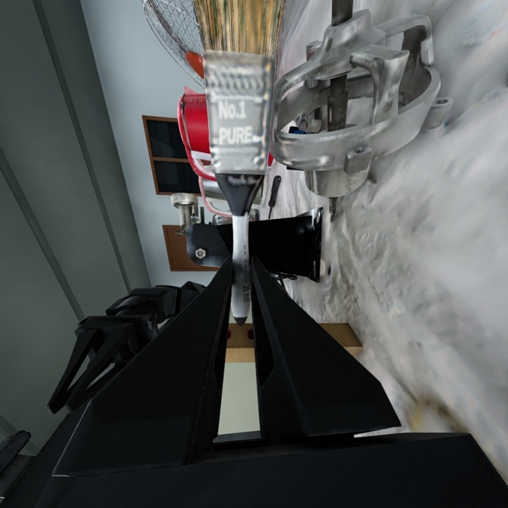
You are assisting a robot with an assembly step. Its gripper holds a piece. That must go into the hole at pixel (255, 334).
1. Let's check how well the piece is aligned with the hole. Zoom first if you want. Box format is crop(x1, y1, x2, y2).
crop(200, 260, 300, 360)
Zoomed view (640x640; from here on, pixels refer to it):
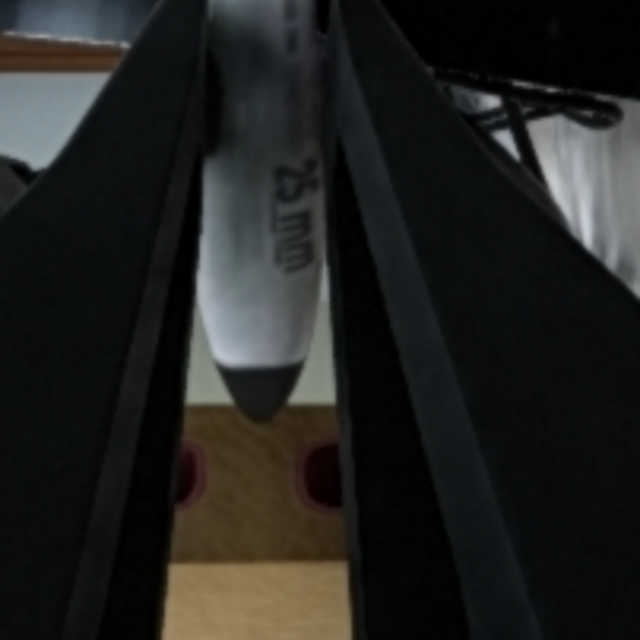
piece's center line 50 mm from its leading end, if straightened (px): [269, 104]
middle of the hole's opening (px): [357, 473]
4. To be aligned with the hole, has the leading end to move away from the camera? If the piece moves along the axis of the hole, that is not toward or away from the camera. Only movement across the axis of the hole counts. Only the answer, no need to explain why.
no
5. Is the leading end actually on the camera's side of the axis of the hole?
no
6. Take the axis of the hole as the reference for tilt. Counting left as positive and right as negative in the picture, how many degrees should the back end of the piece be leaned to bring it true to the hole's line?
-2°
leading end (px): [261, 412]
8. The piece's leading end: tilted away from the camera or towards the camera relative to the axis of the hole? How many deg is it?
0°
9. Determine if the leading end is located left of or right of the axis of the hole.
left
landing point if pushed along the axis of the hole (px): [260, 447]
